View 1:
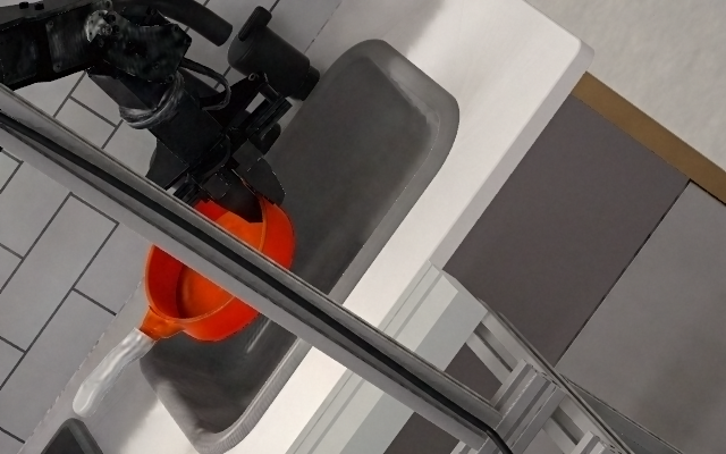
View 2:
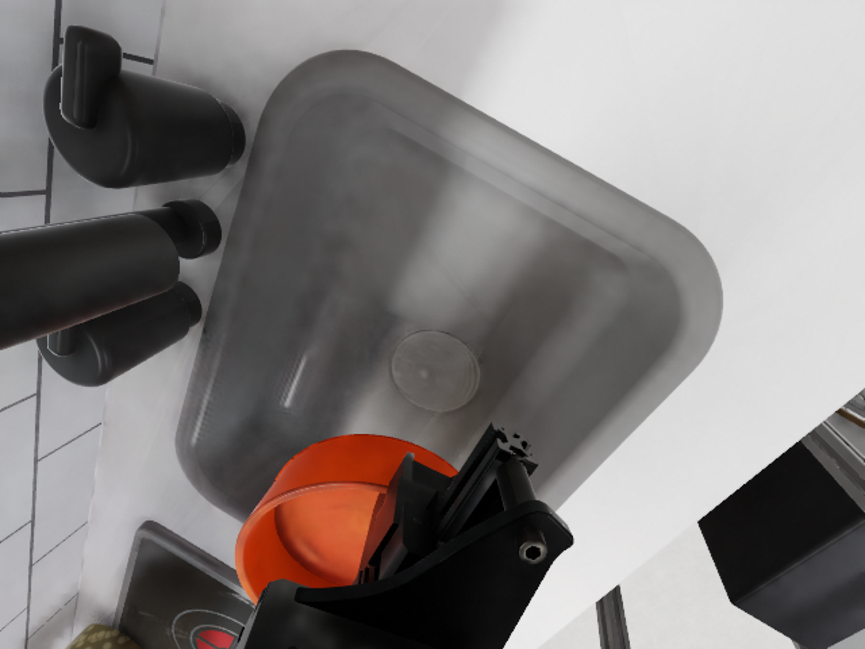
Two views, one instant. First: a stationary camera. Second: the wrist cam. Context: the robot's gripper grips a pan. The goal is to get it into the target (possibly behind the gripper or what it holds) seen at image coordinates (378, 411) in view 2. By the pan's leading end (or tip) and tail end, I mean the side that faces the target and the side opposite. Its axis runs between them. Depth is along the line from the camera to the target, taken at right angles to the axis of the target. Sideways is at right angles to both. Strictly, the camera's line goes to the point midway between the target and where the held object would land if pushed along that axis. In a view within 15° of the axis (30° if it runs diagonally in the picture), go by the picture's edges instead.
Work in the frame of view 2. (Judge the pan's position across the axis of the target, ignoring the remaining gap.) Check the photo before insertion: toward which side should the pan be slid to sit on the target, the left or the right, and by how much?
The left, 19.3 mm
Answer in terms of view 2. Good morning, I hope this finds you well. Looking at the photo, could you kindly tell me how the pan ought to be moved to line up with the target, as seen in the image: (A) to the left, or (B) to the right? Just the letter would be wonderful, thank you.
A
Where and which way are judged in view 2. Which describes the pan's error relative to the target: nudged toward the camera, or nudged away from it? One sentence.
It's nudged away from the camera.
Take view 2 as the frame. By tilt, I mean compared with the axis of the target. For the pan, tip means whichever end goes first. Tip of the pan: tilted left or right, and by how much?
Left by 12°
